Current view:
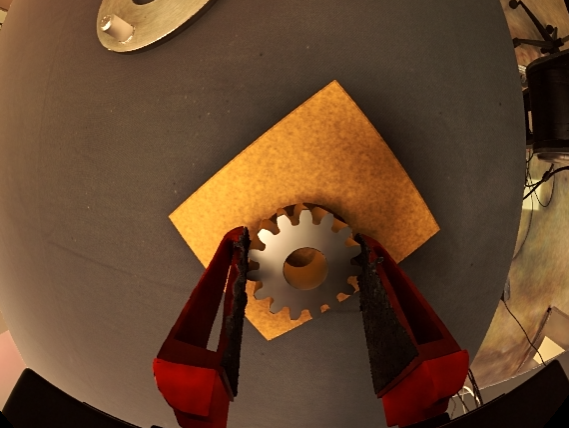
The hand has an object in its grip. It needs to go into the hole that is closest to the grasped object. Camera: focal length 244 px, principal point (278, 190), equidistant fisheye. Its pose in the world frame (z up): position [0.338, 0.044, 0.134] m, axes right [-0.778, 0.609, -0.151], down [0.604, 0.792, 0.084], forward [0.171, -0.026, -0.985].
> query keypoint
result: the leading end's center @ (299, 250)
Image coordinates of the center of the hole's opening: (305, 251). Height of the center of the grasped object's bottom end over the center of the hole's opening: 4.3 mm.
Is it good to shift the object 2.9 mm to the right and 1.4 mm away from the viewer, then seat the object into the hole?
Not yet. Tilt the object's rear end 8.7 degrees to the left and 5.1 degrees away from the viewer, pivoting on its leading end. Then make that move, and slide it straight in.
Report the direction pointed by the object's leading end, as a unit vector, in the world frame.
[0.17, -0.05, -0.98]
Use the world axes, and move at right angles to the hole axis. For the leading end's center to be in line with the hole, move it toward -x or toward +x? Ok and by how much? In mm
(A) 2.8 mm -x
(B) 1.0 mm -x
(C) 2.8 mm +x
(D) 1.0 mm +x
B
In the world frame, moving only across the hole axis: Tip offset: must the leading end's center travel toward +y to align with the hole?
yes
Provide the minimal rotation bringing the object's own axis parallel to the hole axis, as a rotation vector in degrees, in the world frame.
[3, 10, 0]
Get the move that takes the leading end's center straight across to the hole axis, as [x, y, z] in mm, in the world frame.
[-1.0, 3.1, 0.0]
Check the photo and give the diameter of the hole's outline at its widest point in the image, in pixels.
97 px
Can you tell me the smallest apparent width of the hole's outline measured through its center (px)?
91 px
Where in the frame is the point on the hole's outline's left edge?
(257, 242)
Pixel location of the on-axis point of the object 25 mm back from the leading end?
(305, 269)
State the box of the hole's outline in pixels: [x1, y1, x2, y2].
[257, 202, 354, 294]
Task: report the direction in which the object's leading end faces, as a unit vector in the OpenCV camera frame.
[-0.01, -0.02, 1.00]
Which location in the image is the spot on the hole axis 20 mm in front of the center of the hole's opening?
(303, 268)
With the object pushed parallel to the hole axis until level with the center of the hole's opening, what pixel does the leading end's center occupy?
(299, 247)
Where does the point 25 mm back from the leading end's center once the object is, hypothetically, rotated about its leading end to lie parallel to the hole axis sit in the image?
(294, 273)
